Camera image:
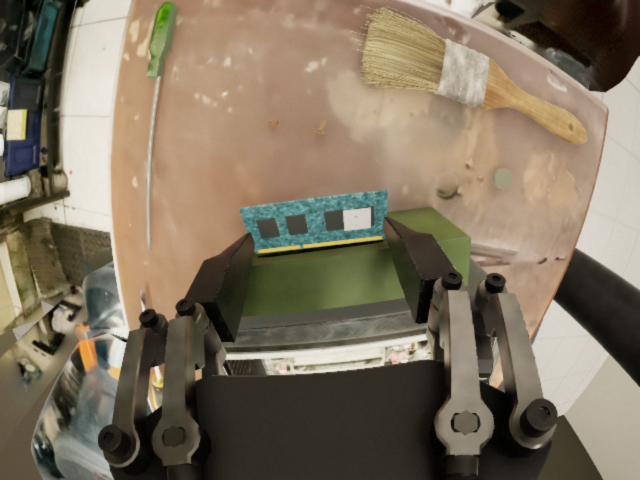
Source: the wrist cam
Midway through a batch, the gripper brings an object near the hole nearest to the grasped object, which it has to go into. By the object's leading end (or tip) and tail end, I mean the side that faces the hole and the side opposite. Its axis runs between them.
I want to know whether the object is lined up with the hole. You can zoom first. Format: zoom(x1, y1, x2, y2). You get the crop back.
zoom(210, 120, 480, 390)
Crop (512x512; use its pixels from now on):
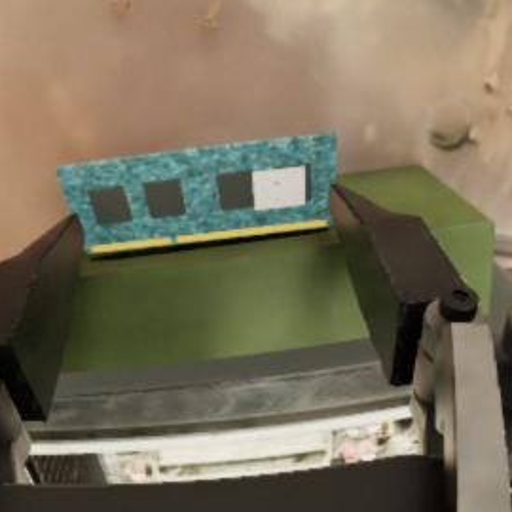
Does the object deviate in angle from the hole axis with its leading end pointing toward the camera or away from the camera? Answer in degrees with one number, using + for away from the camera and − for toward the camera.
23
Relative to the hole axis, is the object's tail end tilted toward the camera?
yes
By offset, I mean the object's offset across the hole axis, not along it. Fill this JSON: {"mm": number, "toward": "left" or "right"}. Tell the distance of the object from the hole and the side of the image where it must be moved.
{"mm": 0.8, "toward": "right"}
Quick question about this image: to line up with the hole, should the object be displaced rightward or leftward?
It should be displaced rightward.
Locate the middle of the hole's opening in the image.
(212, 244)
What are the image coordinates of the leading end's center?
(208, 239)
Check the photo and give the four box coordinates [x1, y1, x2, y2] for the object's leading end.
[87, 223, 332, 254]
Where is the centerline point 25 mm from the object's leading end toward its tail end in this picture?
(196, 166)
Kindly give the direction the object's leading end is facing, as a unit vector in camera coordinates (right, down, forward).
[0.12, 0.71, 0.69]
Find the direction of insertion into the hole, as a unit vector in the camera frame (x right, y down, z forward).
[0.14, 0.92, 0.36]
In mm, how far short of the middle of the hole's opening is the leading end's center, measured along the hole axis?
1.7 mm
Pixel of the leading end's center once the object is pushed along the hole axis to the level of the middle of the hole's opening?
(209, 244)
